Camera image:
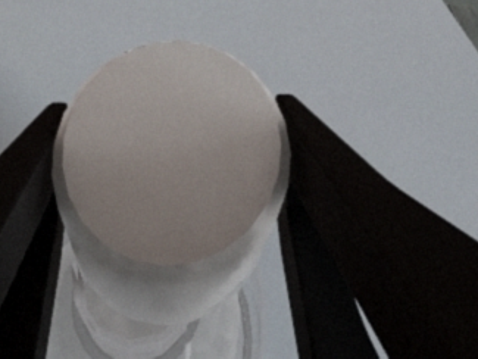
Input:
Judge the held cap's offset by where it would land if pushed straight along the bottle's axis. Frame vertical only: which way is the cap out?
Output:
Toward the bottom

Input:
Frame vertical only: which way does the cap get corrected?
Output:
Toward the top

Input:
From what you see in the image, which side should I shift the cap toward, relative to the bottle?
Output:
The left

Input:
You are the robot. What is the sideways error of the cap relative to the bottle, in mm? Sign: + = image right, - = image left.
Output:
+6.7 mm
